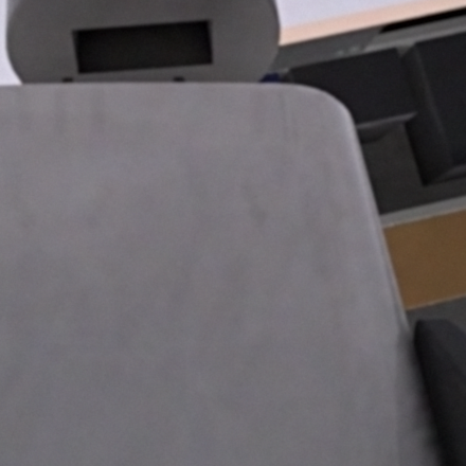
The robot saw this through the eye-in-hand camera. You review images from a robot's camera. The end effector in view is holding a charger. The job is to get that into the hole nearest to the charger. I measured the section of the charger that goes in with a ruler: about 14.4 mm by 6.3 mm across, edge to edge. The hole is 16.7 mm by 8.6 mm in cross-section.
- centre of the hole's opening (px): [143, 47]
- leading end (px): [122, 86]
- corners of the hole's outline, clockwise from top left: [70, 29], [212, 18], [213, 64], [77, 74]
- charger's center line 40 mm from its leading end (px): [131, 358]
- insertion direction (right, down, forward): [-0.03, -0.72, 0.69]
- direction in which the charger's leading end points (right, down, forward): [-0.01, -0.55, 0.84]
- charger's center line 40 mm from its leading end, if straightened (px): [140, 411]
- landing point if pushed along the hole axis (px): [121, 65]
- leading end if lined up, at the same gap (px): [144, 68]
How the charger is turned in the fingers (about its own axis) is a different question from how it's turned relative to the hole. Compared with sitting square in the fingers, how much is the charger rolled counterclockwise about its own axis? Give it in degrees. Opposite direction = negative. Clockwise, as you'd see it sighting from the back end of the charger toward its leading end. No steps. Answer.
-1.8
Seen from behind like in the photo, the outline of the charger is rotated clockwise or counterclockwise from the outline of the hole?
clockwise
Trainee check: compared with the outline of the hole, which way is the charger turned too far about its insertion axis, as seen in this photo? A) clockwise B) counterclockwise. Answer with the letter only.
A
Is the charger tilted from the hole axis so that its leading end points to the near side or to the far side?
far side
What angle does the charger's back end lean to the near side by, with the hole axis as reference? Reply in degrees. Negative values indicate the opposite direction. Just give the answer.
+13.4
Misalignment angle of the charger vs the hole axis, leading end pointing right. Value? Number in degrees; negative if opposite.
+0.7
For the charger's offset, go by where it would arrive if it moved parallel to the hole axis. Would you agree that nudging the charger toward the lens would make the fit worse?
No
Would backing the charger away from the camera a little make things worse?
Yes
